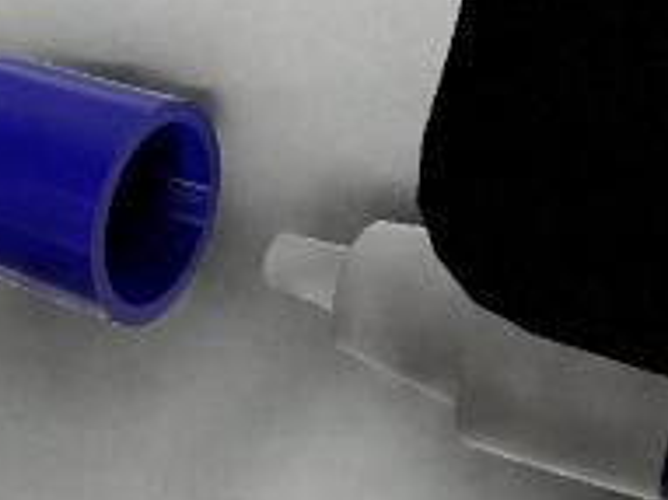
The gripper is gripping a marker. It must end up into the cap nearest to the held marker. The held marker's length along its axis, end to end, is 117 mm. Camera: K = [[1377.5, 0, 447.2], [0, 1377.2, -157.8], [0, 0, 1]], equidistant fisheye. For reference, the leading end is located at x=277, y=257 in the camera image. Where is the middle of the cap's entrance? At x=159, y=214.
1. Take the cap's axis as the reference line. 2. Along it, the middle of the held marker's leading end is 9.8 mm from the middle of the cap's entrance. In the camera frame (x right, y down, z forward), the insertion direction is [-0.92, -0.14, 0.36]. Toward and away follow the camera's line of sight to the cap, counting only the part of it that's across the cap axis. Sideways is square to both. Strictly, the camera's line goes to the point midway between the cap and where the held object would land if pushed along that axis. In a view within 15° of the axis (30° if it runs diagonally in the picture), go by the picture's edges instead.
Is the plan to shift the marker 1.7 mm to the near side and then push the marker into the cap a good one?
Not yet. Swing the marker's rear end 2° toward the top of the picture, pivoting on its leading end. Then make that move, and guide it straight in.
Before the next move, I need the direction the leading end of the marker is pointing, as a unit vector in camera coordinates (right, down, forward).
[-0.91, -0.17, 0.37]
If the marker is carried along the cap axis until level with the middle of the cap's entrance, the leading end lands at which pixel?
x=167, y=224
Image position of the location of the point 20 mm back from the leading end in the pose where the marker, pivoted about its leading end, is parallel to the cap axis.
x=528, y=326
